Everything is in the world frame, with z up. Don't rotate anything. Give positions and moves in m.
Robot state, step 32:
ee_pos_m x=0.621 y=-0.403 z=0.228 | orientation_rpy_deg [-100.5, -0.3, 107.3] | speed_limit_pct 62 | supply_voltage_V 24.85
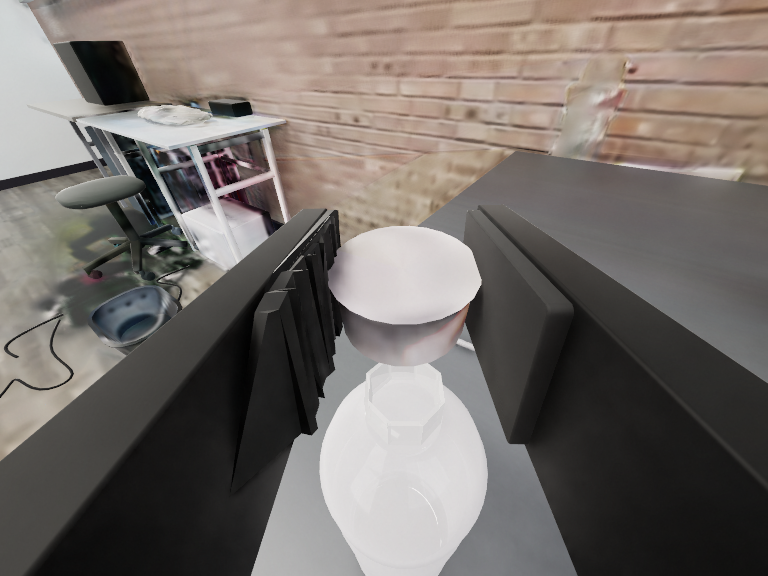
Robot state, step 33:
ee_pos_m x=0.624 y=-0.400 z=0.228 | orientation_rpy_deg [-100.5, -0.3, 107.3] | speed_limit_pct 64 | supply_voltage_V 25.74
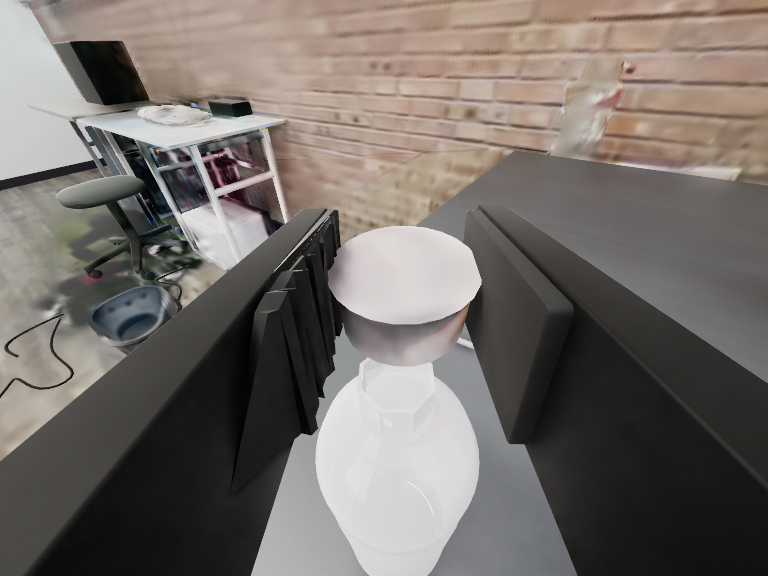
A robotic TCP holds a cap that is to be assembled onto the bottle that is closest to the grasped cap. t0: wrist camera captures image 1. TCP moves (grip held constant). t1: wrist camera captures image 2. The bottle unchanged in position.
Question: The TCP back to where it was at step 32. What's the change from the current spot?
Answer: x=-0.003 y=-0.003 z=0.000
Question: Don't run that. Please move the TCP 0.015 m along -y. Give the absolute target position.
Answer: x=0.624 y=-0.415 z=0.228
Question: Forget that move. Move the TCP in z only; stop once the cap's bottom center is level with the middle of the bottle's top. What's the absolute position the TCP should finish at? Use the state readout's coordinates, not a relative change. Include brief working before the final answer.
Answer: Now at x=0.624 y=-0.400 z=0.228
Move by x=0.000 y=0.000 z=-0.028
x: 0.624 + 0.000 = 0.624
y: -0.400 + 0.000 = -0.400
z: 0.228 - 0.028 = 0.200
Answer: x=0.624 y=-0.400 z=0.200
